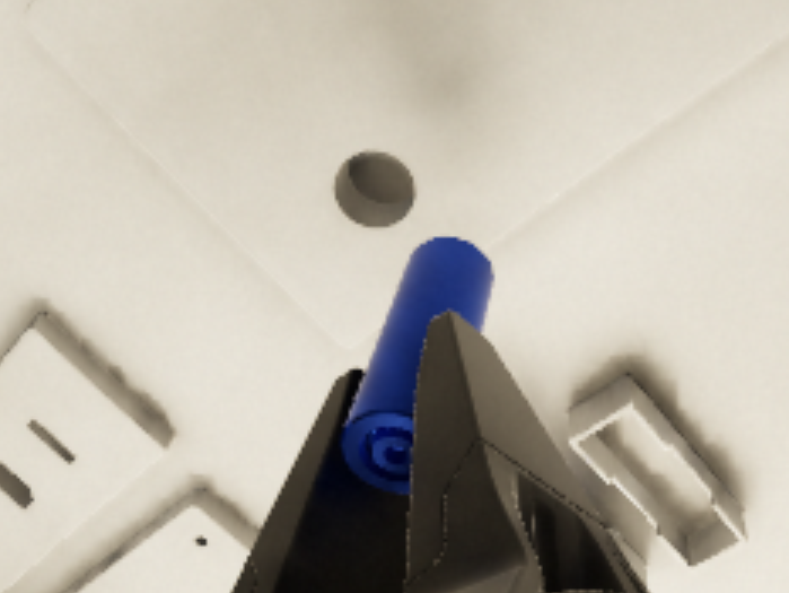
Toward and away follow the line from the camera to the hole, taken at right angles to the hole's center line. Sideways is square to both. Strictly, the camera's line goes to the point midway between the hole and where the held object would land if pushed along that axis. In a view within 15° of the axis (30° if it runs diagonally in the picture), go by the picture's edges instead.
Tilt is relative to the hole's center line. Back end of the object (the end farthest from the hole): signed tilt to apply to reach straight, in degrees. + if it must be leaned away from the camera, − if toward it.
-6°
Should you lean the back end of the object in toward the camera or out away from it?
toward
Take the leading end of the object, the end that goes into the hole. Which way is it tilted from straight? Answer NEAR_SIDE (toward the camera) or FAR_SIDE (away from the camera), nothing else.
NEAR_SIDE
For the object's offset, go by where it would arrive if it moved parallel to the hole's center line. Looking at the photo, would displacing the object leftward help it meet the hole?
Yes
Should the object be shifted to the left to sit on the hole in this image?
Yes
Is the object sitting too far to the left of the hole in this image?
No
